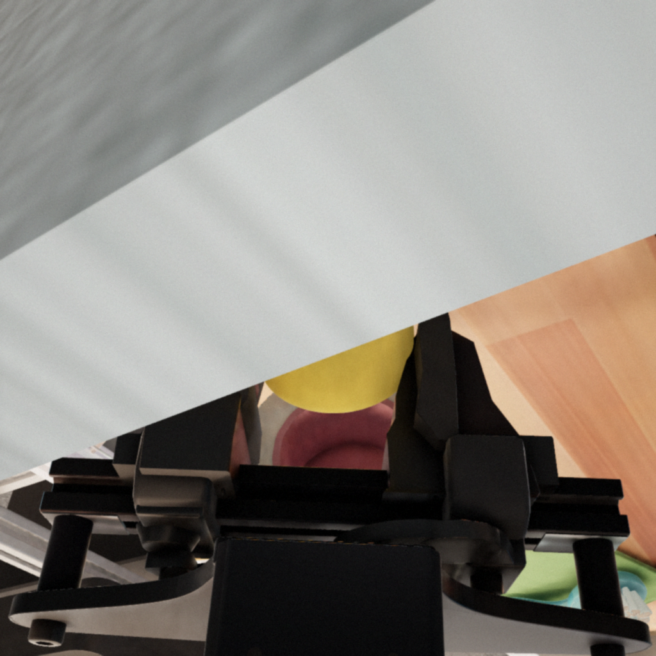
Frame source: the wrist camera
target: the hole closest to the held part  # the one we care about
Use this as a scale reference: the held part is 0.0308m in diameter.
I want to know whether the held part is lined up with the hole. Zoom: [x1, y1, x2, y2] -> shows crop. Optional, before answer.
[190, 230, 560, 600]
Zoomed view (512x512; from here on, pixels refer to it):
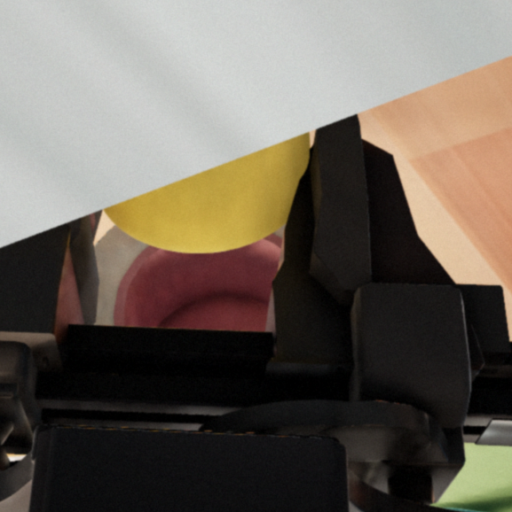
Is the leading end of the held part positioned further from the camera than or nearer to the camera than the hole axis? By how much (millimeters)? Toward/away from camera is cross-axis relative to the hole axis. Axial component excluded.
nearer, 4 mm
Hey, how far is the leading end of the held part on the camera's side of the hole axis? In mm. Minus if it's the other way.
4
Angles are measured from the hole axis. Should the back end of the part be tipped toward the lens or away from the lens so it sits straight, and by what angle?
Toward the lens, 10°
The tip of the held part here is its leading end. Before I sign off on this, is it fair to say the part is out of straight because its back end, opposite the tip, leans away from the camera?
Yes
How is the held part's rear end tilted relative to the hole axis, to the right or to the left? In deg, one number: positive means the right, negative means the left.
1
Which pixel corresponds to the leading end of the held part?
(203, 183)
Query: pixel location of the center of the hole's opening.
(217, 307)
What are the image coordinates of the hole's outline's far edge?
(209, 229)
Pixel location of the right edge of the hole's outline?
(311, 298)
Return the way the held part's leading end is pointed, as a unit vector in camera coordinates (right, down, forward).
[0.06, 0.76, 0.65]
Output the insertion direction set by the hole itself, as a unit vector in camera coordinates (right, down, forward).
[0.07, 0.63, 0.77]
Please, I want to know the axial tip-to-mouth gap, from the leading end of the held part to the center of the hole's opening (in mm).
42 mm
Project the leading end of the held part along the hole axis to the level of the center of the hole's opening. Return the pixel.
(217, 326)
